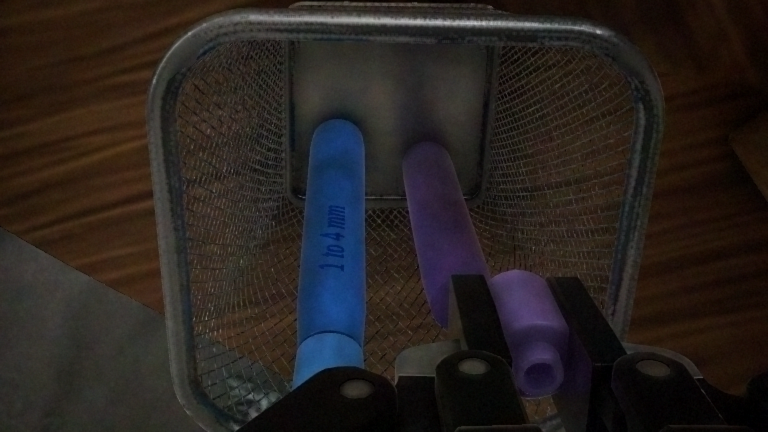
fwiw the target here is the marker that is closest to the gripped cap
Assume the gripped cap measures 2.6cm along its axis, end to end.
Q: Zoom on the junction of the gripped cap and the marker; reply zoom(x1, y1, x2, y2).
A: zoom(280, 90, 570, 380)
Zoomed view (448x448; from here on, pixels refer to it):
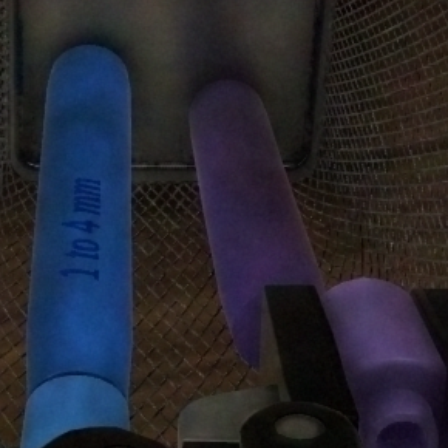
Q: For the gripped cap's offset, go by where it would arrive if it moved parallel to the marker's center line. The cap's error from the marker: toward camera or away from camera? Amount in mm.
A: Toward camera, 9 mm.
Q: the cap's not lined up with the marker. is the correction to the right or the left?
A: to the left
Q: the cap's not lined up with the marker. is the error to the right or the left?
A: to the right
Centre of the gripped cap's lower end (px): (362,325)
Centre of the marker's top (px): (283,331)
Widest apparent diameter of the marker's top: 102 px
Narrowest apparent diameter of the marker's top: 87 px
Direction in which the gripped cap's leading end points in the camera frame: [-0.02, -0.44, 0.90]
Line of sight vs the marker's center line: 32°
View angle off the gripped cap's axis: 34°
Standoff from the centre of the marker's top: 18 mm
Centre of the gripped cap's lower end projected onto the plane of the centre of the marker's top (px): (340,262)
